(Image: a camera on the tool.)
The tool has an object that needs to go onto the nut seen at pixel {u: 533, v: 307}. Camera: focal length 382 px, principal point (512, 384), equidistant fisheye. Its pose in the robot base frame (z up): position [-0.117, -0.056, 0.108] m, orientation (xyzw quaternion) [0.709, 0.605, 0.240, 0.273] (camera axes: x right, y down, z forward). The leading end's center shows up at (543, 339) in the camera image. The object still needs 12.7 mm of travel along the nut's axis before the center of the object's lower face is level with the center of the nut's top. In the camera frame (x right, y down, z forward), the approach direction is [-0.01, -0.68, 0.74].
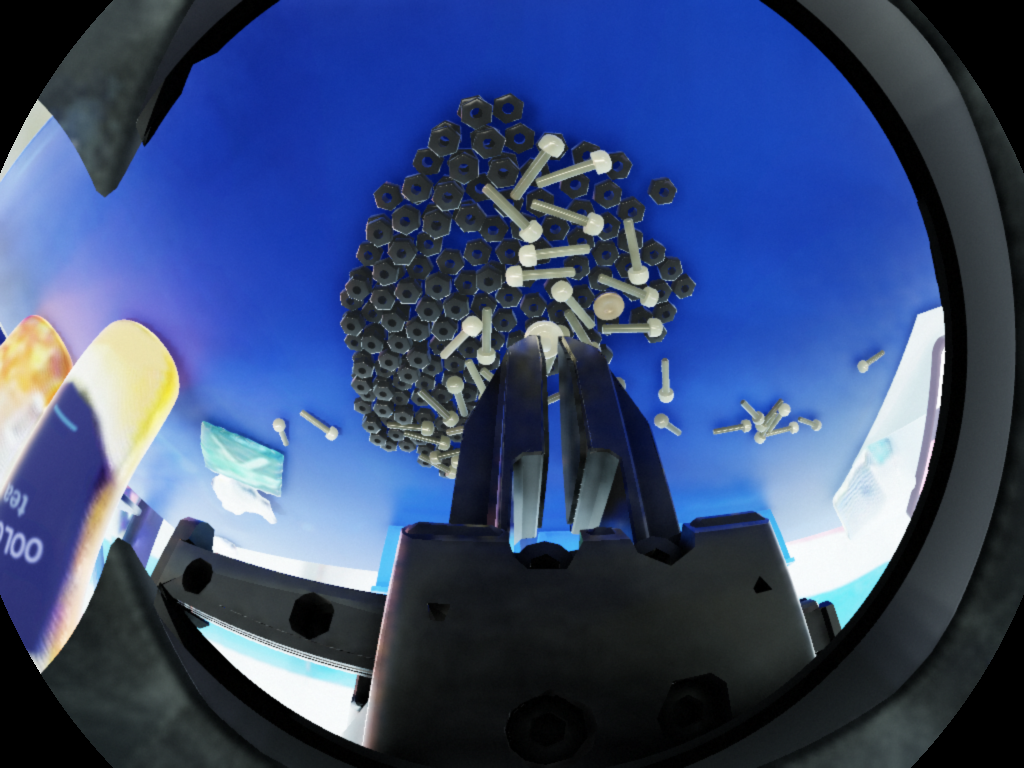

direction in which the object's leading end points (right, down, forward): [0.01, -0.50, 0.87]
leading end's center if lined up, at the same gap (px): (536, 330)
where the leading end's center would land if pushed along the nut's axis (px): (540, 315)
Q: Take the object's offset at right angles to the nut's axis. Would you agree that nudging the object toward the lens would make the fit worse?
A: No
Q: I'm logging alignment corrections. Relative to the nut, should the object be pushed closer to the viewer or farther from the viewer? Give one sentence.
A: It should be pushed closer to the viewer.
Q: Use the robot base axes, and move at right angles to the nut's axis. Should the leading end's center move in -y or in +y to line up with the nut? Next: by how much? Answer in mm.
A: -y, 1.9 mm
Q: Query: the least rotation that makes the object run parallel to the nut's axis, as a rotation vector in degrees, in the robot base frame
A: [1, 13, 0]
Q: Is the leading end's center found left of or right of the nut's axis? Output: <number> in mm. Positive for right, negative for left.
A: 1.9
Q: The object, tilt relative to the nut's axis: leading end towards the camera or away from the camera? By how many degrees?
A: away, 13°
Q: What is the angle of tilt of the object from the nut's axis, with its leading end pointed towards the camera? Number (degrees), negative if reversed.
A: -13
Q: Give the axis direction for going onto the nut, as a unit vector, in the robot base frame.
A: [0.00, 0.00, -1.00]
